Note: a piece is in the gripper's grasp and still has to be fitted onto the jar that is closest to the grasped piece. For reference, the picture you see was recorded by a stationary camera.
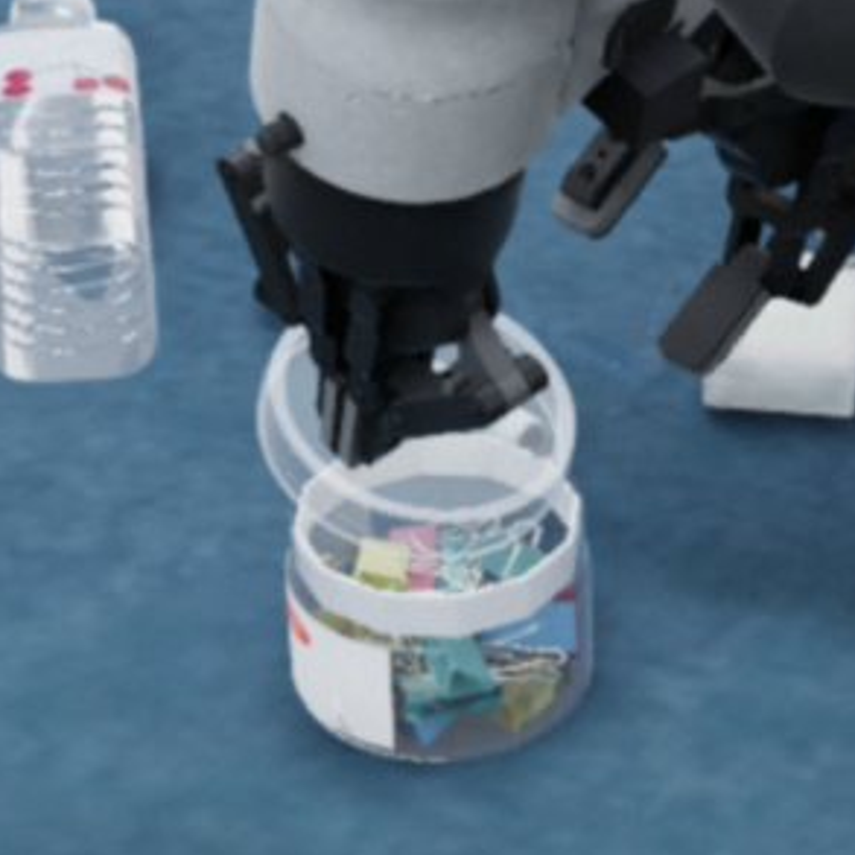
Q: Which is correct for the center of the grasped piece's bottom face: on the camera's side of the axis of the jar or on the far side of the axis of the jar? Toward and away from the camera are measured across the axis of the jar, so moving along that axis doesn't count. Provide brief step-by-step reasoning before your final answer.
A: Bottom at (411, 437), jar at (436, 513)
Gap along the axis ≈ 23.6 mm
Pushed straight on, it lands at (414, 497)
Its miss has a component of 16.9 px away from the camera
Scale that way ≈ 1.79 px/mm
Offset = 16.9 / 1.79 = 9.4 mm
So: far side
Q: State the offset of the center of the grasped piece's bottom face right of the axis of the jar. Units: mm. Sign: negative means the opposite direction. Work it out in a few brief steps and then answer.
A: Bottom at (411, 437), jar at (436, 513)
Gap along the axis ≈ 23.6 mm
Pushed straight on, it lands at (414, 497)
Its miss has a component of 21.6 px left
Scale that way ≈ 3.09 px/mm
Offset = 21.6 / 3.09 = 7.0 mm
So: -7.0
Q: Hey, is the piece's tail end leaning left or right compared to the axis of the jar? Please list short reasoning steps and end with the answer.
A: Bottom at (411, 437)
10 mm back along its center line: (418, 418)
If it were straight, that would be at (410, 412)
The difference has a component of 7.3 px right
At about 3.12 px/mm, that's 7.3 / 3.12 = 2.3 mm
Its tail end leans asin(2.3 / 10) = 13° that way, so its bottom points left
So: right
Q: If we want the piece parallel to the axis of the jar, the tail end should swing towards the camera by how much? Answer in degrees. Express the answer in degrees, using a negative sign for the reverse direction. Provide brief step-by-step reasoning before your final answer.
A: Bottom at (411, 437)
10 mm back along its center line: (418, 418)
If it were straight, that would be at (410, 412)
The difference has a component of 4.5 px towards the camera
At about 1.76 px/mm, that's 4.5 / 1.76 = 2.6 mm
Its tail end leans asin(2.6 / 10) = 15° that way, so its bottom points away from the camera
So: -15
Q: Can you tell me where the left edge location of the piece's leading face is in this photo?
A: (256, 421)
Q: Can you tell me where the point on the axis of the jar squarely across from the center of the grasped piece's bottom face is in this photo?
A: (434, 453)
